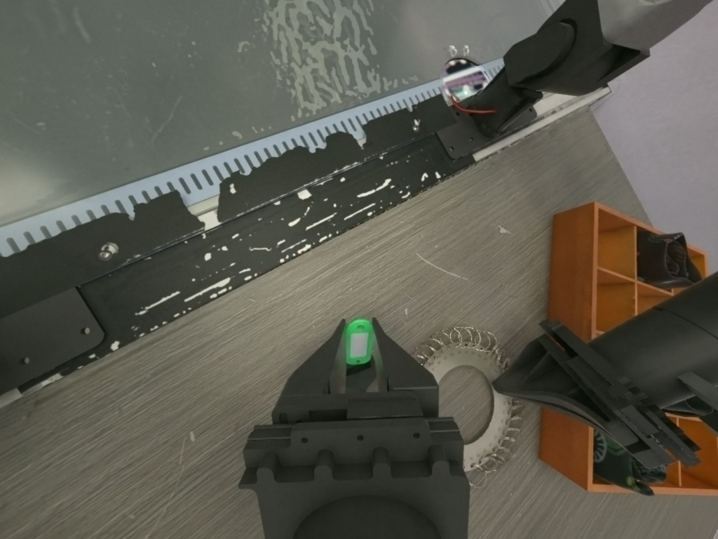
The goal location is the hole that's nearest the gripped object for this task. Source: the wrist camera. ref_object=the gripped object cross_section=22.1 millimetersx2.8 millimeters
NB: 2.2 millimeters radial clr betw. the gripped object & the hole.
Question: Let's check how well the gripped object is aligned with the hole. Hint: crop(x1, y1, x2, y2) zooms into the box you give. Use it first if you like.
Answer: crop(310, 300, 420, 410)
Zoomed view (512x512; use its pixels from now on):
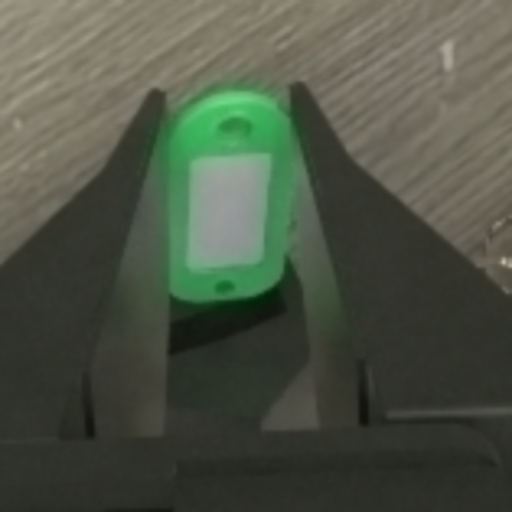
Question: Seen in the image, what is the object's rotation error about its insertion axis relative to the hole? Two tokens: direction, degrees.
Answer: clockwise 12
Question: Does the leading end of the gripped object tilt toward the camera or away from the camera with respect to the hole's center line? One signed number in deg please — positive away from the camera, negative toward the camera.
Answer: 0
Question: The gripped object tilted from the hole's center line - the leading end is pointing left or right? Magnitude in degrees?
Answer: left, 5°
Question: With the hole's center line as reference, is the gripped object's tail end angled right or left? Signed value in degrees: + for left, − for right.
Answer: -5
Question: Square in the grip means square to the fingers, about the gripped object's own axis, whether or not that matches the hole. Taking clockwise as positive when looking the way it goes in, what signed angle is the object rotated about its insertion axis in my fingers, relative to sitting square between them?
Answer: -7°
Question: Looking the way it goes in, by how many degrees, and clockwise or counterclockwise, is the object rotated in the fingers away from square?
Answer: It's rotated 7° counterclockwise away from square.
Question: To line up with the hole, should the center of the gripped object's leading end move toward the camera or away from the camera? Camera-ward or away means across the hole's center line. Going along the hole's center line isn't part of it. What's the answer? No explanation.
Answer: away
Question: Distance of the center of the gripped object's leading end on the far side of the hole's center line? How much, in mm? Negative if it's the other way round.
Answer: -3
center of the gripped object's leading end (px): x=222, y=295
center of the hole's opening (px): x=220, y=322
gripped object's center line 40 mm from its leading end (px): x=232, y=139
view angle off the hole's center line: 36°
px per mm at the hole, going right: 5.2
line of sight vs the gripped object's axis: 37°
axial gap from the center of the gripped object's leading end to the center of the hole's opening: 12 mm
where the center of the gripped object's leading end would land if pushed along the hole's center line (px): x=225, y=335
